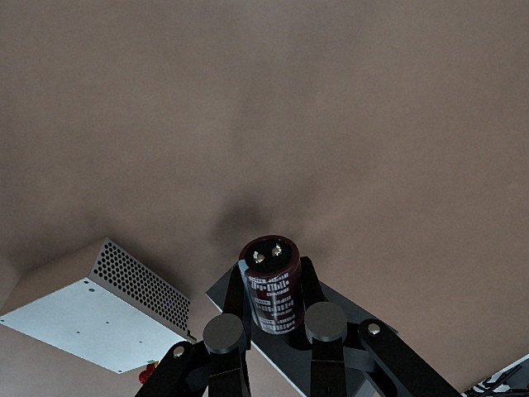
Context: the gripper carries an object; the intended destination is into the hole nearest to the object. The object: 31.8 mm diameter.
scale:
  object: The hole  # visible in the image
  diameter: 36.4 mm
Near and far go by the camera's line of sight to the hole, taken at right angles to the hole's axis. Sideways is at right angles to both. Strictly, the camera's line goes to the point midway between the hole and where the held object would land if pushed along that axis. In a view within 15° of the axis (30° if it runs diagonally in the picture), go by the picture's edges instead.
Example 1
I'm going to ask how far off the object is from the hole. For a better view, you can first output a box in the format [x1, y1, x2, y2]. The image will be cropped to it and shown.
[210, 210, 380, 380]
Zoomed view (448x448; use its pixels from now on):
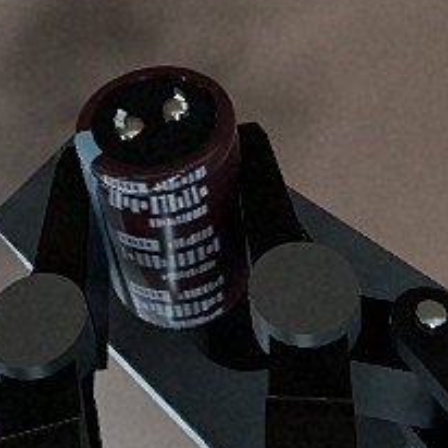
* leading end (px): (182, 265)
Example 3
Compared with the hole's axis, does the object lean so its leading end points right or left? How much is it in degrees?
12° left
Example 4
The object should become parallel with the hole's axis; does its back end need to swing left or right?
left
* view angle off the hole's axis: 29°
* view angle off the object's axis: 37°
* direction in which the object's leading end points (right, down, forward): [0.15, 0.82, 0.55]
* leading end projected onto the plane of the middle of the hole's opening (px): (206, 307)
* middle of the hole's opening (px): (251, 292)
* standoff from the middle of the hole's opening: 20.7 mm
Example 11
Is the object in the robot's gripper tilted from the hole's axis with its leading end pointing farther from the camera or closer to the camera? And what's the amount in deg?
3° closer
